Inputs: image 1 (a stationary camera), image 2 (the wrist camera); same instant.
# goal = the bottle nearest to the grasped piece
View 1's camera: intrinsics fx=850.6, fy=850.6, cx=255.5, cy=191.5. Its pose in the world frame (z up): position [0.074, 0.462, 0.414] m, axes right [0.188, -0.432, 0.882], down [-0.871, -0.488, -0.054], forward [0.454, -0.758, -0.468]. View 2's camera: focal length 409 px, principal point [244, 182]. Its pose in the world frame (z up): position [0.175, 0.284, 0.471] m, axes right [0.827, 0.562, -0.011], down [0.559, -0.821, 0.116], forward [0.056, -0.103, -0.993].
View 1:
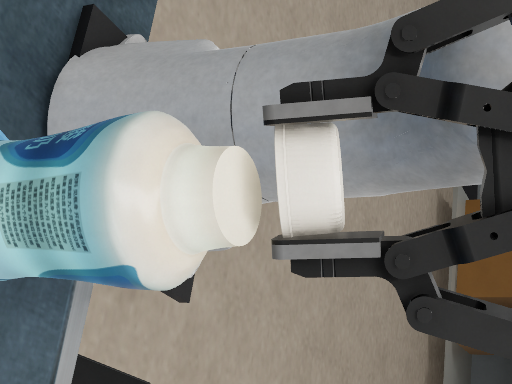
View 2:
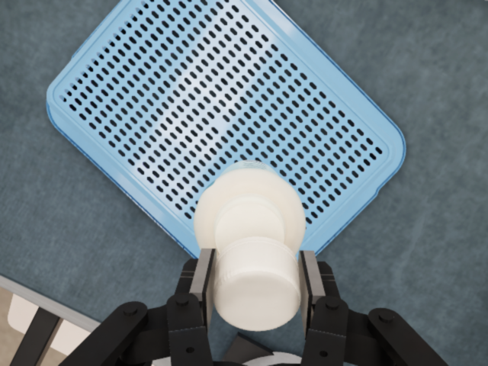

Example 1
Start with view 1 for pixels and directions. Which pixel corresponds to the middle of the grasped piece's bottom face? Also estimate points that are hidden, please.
[279, 181]
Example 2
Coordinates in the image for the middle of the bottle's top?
[238, 195]
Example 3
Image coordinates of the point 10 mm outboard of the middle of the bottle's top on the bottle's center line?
[264, 194]
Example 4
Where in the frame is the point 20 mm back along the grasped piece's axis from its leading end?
[336, 177]
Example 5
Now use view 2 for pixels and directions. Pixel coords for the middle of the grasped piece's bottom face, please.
[256, 269]
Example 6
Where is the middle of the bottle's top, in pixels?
[249, 237]
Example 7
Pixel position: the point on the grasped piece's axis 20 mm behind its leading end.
[257, 301]
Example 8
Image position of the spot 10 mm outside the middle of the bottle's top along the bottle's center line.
[249, 243]
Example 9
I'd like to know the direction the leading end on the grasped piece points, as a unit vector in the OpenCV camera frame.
[0.02, -0.51, 0.86]
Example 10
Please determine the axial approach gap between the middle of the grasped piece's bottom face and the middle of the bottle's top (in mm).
9.5 mm
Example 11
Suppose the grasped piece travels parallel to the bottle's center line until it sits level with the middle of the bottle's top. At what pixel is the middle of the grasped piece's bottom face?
[256, 263]
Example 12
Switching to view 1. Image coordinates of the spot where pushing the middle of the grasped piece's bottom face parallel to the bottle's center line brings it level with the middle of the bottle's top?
[255, 183]
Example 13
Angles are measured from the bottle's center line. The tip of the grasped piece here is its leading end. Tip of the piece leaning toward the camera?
Yes
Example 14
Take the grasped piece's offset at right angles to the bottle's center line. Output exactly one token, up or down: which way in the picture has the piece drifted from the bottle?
up
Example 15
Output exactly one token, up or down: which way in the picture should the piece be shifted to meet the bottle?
down
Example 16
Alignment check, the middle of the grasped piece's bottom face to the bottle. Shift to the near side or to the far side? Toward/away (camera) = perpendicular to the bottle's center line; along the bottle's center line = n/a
near side
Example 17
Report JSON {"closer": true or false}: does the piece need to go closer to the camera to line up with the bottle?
{"closer": true}
